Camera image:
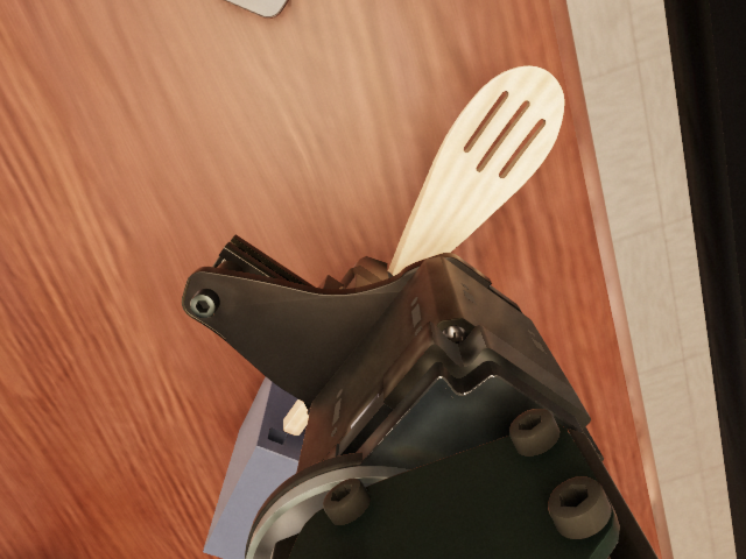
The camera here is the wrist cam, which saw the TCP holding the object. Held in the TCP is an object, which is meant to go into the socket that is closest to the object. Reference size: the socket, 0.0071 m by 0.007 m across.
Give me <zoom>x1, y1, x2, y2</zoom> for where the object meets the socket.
<zoom>240, 380, 360, 500</zoom>
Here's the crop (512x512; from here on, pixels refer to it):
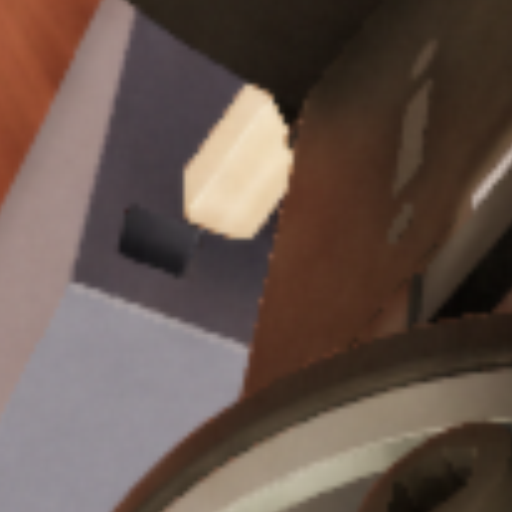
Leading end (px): (213, 210)
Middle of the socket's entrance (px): (161, 242)
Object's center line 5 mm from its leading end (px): (244, 168)
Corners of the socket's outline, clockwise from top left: (127, 202), (204, 231), (195, 283), (116, 253)
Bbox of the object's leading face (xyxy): [181, 173, 246, 247]
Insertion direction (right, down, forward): [-0.45, 0.85, 0.28]
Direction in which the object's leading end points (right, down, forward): [-0.55, 0.78, 0.30]
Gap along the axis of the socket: 3.1 mm
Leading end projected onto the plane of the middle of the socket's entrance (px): (199, 237)
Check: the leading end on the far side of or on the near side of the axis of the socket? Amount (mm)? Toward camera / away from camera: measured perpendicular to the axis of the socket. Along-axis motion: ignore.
3.0 mm to the far side
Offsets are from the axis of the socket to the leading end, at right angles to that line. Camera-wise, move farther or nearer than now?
Nearer
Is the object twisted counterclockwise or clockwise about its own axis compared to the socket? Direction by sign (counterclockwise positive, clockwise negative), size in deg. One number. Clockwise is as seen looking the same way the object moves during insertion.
+8
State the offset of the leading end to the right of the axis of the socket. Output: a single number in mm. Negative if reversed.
+2.7
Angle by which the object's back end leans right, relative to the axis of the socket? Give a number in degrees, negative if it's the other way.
+7
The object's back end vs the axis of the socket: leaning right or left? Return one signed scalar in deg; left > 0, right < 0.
-7
